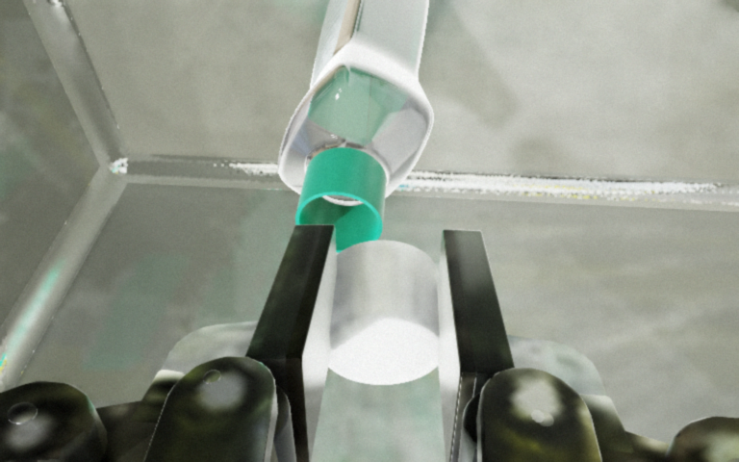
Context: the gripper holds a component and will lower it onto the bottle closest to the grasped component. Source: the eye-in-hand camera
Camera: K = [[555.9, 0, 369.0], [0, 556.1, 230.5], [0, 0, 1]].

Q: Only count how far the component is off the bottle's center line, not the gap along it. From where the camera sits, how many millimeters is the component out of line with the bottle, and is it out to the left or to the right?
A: 10.7 mm, to the right
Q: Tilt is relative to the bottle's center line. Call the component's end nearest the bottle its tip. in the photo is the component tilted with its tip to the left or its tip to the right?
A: left
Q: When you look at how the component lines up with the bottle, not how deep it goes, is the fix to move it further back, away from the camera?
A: Yes
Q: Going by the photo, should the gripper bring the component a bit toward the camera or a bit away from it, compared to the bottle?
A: A bit away from the camera, 2.8 mm.
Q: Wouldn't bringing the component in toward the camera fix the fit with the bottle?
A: No
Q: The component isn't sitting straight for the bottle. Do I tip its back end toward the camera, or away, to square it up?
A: Away
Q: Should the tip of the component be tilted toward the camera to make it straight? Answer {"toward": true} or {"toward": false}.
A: {"toward": true}
